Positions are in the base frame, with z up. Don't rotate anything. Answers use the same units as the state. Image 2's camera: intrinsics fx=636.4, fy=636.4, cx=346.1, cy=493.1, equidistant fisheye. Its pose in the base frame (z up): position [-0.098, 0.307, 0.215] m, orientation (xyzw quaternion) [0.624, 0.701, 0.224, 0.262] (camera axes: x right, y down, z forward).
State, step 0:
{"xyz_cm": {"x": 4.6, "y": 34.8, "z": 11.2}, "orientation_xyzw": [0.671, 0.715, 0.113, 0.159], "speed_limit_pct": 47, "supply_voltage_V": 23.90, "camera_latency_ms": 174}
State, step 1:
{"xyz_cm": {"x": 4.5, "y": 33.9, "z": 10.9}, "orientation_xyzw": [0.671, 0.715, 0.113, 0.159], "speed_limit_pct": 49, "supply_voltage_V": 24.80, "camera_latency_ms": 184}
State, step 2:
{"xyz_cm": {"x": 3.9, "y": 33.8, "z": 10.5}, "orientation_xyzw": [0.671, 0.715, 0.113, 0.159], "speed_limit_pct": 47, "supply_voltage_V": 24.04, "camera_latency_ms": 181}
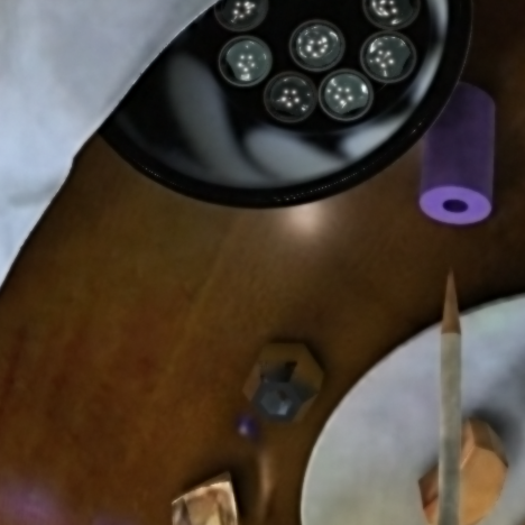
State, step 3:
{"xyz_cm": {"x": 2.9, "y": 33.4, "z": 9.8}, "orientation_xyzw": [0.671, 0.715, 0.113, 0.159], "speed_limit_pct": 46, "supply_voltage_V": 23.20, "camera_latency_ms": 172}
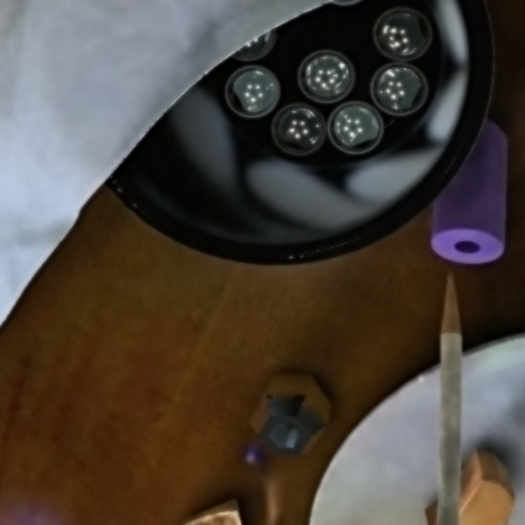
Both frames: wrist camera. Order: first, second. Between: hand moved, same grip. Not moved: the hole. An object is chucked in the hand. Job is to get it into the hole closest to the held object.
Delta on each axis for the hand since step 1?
{"x": -1.6, "y": -0.5, "z": -1.1}
